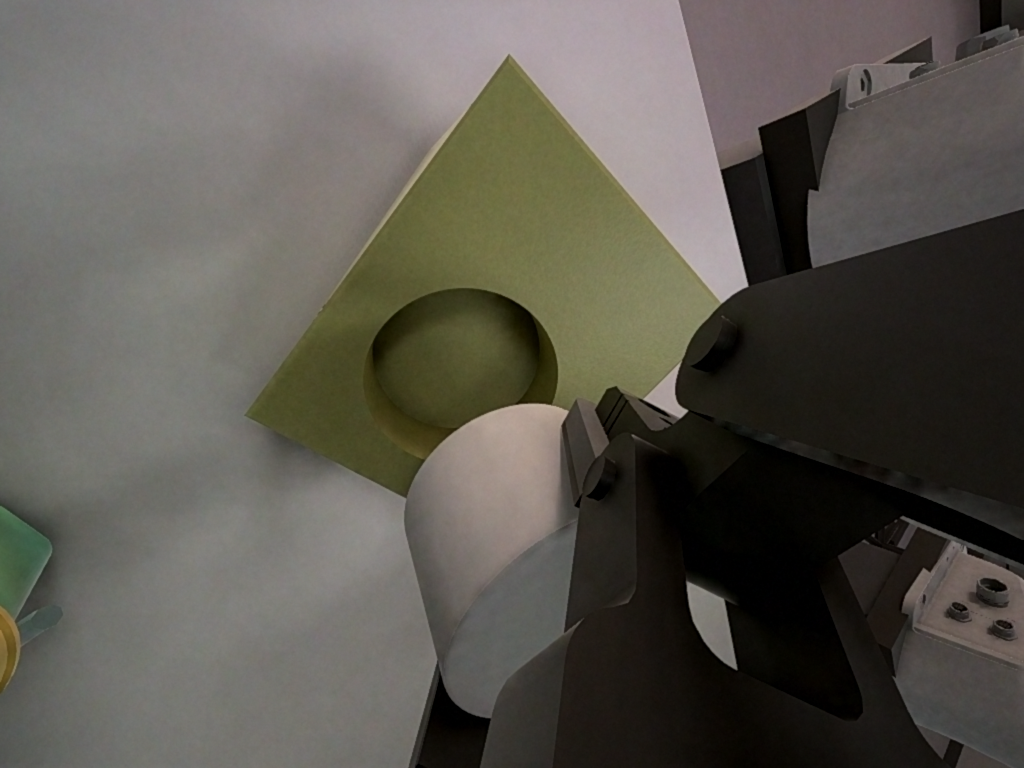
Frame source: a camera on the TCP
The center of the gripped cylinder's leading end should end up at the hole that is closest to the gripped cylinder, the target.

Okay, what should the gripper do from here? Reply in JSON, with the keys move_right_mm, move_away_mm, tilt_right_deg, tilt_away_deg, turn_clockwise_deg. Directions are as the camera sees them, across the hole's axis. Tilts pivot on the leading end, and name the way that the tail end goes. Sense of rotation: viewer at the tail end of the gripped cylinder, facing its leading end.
{"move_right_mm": -4.6, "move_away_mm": -22.5, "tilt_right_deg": -12, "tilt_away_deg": -4, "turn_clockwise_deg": 0}
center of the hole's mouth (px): (464, 384)
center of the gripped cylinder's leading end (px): (509, 494)
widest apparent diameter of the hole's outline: 196 px
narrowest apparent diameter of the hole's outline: 175 px
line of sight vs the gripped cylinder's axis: 46°
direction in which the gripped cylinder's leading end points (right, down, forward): [-0.39, -0.42, 0.82]
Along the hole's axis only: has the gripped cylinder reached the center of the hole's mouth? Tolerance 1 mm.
no
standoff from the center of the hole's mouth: 23.0 mm
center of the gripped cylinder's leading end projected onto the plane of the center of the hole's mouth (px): (495, 445)
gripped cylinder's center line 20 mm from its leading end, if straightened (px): (525, 554)
